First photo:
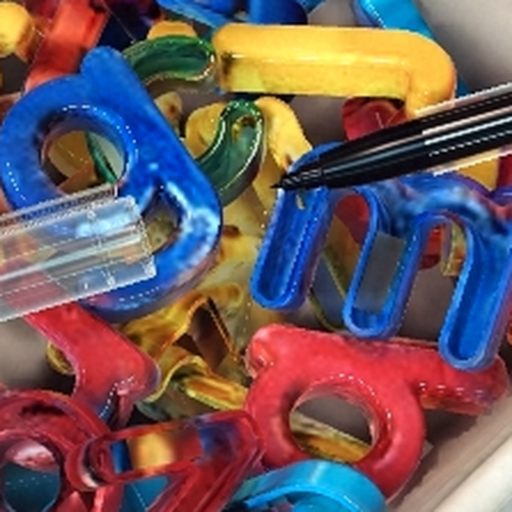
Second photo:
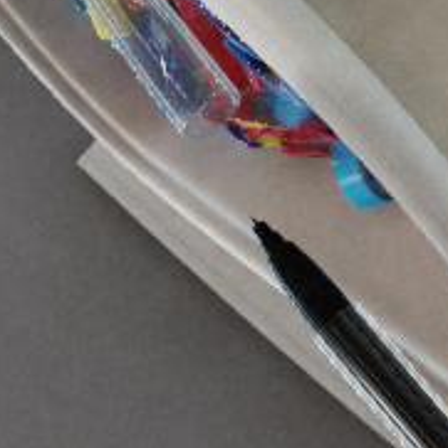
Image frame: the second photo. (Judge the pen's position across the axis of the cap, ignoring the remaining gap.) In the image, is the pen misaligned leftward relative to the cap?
Yes
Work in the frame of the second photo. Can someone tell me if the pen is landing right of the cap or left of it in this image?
It's landing left of it.
